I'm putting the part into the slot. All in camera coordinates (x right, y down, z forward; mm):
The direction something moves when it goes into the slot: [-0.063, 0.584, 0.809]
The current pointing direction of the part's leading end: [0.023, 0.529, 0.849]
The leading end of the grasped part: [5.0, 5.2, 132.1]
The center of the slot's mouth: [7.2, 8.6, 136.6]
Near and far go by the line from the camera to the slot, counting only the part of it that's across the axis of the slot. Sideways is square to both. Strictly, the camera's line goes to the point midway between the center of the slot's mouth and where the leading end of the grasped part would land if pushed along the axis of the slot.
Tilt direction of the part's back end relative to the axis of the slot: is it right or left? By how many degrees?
Left, 4°

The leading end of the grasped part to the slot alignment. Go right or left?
Right

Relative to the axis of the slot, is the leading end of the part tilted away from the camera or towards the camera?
Away
